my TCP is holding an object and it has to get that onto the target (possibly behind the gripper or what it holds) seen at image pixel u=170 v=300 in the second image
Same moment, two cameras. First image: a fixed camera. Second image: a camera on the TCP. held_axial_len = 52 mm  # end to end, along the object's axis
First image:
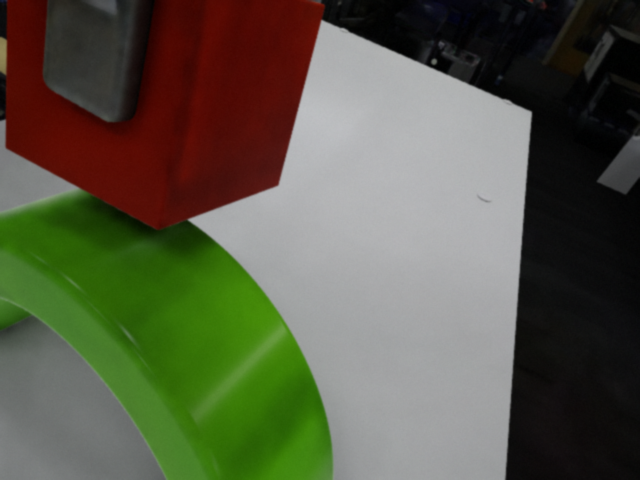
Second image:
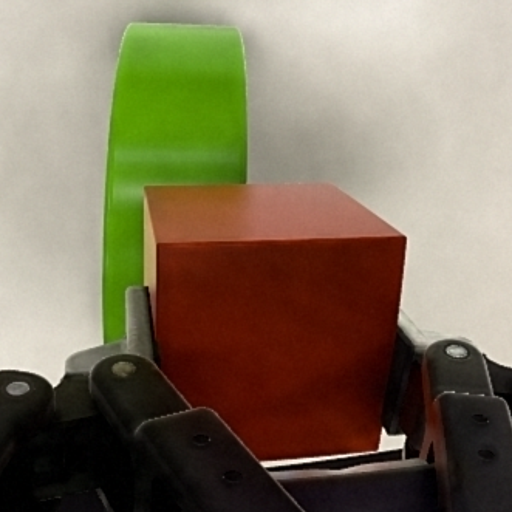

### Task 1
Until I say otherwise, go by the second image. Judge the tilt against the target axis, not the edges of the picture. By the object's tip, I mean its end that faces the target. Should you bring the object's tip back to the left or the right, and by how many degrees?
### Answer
The right, 7°
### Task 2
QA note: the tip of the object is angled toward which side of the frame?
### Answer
Left
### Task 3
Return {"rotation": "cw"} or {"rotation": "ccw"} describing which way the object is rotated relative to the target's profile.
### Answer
{"rotation": "ccw"}
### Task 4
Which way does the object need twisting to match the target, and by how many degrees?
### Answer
Clockwise, 2°
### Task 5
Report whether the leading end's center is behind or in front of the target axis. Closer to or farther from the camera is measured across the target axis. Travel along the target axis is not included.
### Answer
In front
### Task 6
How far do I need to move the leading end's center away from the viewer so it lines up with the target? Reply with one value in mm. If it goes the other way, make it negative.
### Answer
12.8
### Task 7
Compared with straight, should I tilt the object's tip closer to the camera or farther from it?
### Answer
Closer to the camera.
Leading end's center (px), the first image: x=154, y=169
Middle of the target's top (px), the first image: x=134, y=246
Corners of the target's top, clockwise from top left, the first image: x=25, y=251, x=160, y=197, x=225, y=242, x=101, y=312
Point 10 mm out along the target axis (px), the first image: x=139, y=214
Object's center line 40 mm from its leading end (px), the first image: x=175, y=15
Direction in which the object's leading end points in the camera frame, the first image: [-0.26, 0.87, 0.42]
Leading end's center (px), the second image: x=237, y=274
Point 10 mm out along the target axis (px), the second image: x=169, y=317
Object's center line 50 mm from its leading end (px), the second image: x=277, y=355
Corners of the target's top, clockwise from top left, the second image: x=101, y=259, x=243, y=266, x=236, y=339, x=102, y=333
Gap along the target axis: 9.3 mm
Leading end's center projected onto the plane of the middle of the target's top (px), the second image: x=235, y=260
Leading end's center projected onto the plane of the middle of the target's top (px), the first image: x=150, y=197
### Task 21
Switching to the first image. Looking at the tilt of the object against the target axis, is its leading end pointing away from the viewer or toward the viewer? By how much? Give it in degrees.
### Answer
Toward, 10 deg
